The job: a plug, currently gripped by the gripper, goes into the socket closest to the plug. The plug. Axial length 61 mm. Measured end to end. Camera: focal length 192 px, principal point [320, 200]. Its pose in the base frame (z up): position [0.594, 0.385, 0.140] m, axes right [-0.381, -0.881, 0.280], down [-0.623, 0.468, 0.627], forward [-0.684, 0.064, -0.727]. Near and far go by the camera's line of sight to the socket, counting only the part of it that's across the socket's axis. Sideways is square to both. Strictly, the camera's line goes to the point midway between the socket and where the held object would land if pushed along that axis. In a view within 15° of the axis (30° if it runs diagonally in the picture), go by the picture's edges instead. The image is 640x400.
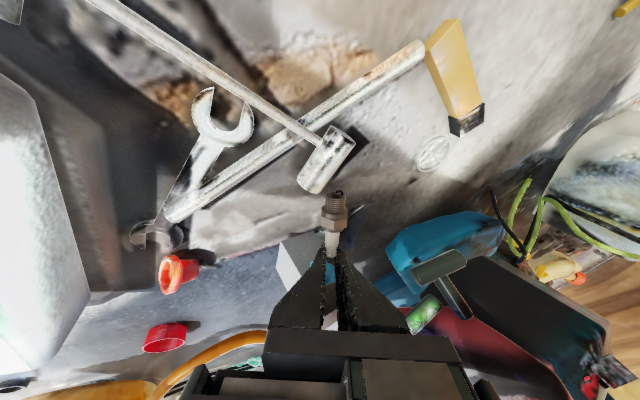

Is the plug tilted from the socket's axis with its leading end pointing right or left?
Right
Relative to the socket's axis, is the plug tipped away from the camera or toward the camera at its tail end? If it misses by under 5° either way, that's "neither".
Away
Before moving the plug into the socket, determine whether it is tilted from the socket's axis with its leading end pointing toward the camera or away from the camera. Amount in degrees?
Toward, 9°
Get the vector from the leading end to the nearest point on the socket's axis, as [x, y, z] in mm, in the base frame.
[-0.7, -0.9, -4.6]
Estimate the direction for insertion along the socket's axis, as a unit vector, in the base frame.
[-0.79, 0.61, 0.00]
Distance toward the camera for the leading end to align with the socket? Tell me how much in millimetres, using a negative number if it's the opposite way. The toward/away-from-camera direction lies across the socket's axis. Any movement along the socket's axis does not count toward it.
-4.3
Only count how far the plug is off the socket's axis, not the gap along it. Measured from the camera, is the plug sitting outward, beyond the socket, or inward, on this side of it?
Inward
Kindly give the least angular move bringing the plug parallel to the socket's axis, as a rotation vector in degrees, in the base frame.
[-10, -13, -6]
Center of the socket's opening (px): [322, 271]
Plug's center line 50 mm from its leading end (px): [335, 204]
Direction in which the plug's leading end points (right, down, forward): [-0.05, 0.92, 0.39]
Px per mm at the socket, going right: 1.1
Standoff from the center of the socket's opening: 22.7 mm
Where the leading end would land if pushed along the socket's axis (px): [323, 276]
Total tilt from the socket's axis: 17°
